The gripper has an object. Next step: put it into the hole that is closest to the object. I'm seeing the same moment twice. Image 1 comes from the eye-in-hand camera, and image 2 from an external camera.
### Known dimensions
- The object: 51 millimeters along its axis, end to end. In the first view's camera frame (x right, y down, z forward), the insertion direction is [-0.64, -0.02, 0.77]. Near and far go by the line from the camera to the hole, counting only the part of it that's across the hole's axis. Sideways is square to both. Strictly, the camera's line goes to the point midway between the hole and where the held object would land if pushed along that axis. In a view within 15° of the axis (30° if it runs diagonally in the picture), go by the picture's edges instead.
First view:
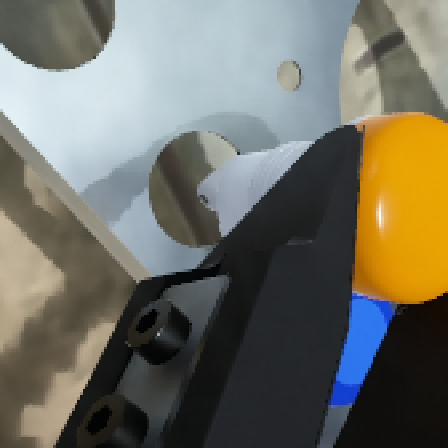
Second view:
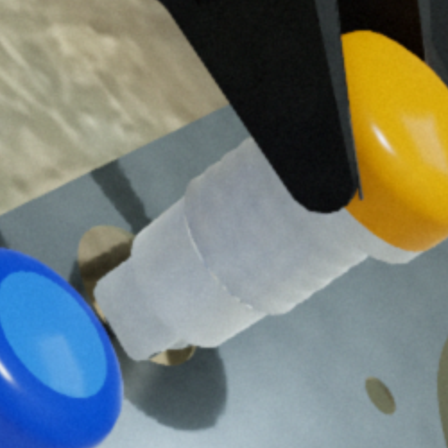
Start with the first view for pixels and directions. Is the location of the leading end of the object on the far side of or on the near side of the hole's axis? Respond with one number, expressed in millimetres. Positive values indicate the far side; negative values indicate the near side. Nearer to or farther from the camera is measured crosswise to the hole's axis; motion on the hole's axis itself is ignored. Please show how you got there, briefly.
The first view: leading end at (229, 200), hole at (201, 189)
The second view: leading end at (134, 321), hole at (138, 294)
Let g be the gap along the axis, d the offset away from the first view's camera, and s the offset downward in the first view
s ≈ 1.8 mm
In the first view it looks 5.2 mm out along the axis: 0.53 g + 0.85 d - 0.01 s = 5.2
In the second view it looks -2.6 mm out along the axis: 0.86 g - 0.39 d - 0.34 s = -2.6
Solving: g = 0.4 mm, d = 5.9 mm
So: 5.9
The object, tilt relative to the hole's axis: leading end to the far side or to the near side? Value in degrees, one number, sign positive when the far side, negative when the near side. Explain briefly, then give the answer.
If it were straight, the object would be seen about 34° from end-on
It's seen about 35° from end-on
Its back end leans 35 - 34 = 1° to the far side, so its leading end points to the near side
So: -1
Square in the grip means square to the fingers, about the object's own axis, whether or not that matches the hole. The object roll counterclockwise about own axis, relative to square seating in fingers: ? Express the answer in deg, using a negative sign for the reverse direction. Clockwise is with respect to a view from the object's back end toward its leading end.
-12
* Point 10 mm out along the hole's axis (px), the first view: (232, 190)
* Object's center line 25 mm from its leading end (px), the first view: (317, 204)
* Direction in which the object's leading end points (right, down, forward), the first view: [-0.66, -0.01, 0.75]
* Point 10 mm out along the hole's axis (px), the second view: (191, 254)
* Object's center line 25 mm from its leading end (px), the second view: (273, 221)
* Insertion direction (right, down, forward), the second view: [-0.65, 0.51, 0.57]
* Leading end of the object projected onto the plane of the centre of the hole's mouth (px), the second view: (131, 322)
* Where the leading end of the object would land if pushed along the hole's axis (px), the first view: (227, 200)
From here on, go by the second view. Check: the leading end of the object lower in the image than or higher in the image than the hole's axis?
Lower
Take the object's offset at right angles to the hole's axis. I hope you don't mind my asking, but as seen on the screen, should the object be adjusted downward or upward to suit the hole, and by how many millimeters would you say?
Upward, 2.4 mm
